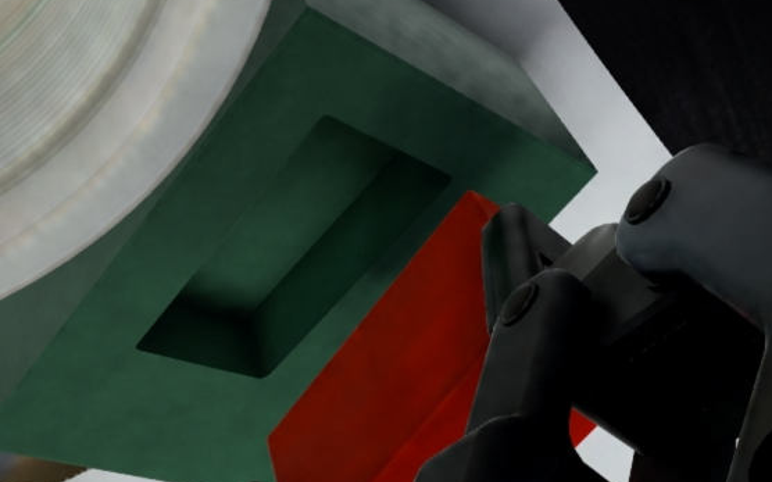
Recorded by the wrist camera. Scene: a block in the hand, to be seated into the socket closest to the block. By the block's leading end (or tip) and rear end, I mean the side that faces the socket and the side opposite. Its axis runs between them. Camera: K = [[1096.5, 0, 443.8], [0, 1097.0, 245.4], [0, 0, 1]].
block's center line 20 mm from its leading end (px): [461, 425]
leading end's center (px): [425, 345]
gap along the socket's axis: 31.4 mm
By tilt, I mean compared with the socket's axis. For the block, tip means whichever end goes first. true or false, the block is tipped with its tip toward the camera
false
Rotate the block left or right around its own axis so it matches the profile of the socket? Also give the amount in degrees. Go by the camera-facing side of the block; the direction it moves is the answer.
right, 0.3 degrees
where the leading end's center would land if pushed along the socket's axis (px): [369, 227]
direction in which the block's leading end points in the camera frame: [-0.30, -0.57, 0.77]
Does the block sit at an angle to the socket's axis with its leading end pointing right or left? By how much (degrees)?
right, 1.1 degrees
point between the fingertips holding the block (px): [418, 386]
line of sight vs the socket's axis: 45.9 degrees
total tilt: 8.5 degrees
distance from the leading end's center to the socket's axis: 15.8 mm
